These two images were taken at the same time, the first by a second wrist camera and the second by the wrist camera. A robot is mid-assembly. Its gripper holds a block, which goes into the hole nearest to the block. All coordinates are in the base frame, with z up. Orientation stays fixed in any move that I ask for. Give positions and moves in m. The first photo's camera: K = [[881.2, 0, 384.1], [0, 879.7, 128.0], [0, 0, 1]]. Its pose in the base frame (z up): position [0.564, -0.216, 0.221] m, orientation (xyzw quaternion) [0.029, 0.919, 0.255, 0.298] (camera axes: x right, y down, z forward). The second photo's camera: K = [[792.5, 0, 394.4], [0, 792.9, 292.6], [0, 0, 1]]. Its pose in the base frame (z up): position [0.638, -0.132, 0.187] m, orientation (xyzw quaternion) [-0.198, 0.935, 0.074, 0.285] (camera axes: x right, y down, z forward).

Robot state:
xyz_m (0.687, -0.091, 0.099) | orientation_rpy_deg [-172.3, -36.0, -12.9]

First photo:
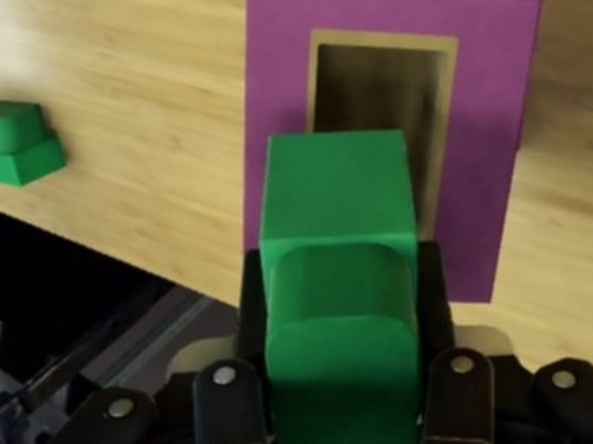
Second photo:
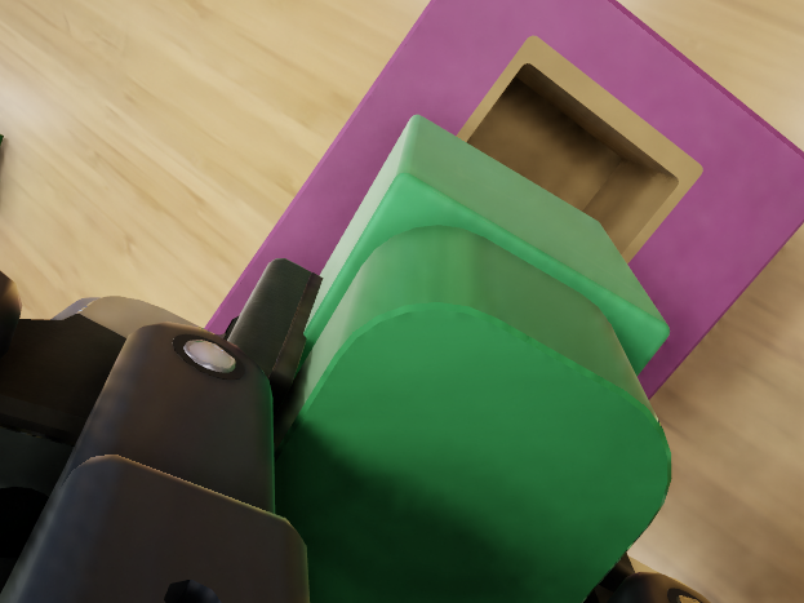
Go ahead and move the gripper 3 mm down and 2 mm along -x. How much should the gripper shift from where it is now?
(-0.002, 0.000, -0.003)
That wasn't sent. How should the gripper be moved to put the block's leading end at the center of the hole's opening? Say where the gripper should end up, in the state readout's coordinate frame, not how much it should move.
(0.686, -0.102, 0.081)
